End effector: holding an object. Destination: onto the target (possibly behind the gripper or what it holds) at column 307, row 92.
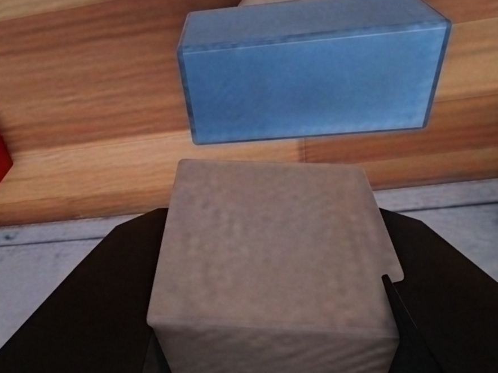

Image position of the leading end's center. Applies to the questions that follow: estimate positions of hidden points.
(262, 220)

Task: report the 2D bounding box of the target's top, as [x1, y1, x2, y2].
[174, 20, 456, 148]

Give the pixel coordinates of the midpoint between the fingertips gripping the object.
(264, 256)

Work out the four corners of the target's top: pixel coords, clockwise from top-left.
(174, 49), (456, 20), (428, 131), (192, 148)

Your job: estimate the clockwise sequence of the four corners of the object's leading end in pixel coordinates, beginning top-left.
(177, 155), (363, 162), (329, 272), (186, 264)

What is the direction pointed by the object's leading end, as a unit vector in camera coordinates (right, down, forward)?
[0.07, -0.62, 0.78]

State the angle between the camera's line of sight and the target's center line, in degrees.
30

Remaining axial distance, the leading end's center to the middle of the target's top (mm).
34.0 mm

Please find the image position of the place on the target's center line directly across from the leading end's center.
(336, 187)

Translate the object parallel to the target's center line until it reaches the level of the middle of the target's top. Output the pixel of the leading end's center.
(255, 122)

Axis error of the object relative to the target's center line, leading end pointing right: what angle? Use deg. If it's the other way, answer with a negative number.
1

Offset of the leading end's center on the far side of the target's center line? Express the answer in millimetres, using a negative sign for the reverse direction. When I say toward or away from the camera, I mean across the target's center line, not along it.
5.5

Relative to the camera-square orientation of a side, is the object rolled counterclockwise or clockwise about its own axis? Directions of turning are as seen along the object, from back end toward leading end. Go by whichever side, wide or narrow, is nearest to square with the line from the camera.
Clockwise

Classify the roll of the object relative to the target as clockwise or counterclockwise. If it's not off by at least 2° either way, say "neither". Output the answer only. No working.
Clockwise

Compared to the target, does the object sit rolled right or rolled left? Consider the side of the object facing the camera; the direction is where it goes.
Right

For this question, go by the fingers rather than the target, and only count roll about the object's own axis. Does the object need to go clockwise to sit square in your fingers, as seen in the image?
No

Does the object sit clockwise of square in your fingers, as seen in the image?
Yes

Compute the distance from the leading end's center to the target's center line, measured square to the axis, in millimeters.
14.8

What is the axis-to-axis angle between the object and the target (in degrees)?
1
